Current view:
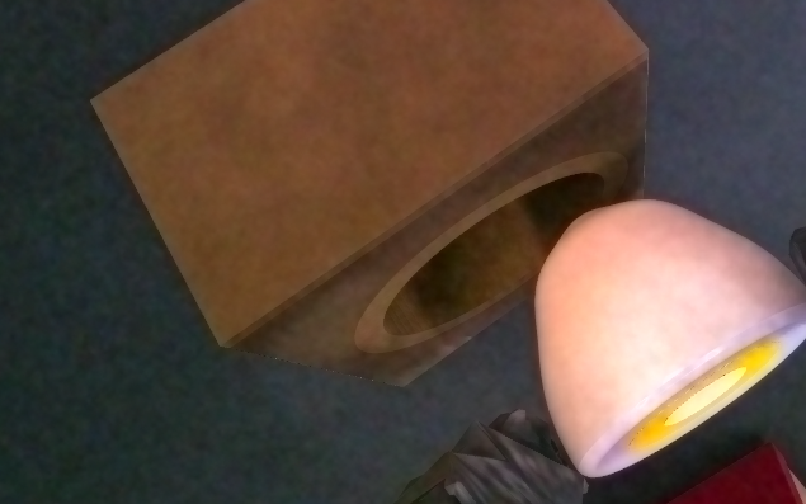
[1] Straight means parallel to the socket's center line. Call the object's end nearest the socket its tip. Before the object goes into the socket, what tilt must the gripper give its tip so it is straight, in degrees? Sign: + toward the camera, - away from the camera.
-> +9°
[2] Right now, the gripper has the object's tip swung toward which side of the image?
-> Right
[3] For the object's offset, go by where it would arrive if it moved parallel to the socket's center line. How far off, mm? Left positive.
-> -13.5 mm
